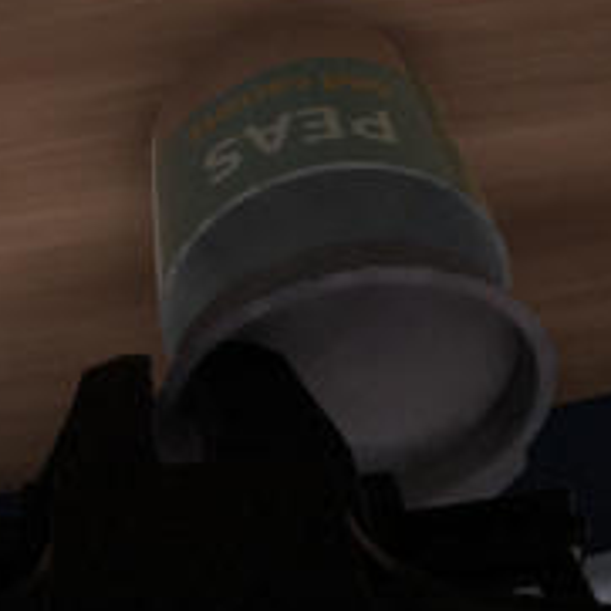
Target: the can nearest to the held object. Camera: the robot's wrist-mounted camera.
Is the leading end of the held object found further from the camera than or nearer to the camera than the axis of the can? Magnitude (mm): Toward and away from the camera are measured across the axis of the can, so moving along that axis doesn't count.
Further, 2 mm

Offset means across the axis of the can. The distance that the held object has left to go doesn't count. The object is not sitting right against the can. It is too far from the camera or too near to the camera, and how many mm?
Too far from the camera, by 2 mm.

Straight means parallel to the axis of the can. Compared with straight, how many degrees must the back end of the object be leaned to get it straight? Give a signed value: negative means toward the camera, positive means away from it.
-4°

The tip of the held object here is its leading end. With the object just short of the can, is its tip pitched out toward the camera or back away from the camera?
Out toward the camera

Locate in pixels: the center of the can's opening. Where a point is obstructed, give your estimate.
[338, 310]

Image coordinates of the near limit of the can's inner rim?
[304, 173]

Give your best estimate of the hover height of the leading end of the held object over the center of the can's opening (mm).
14 mm

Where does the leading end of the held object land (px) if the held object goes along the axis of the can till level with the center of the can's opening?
[335, 319]
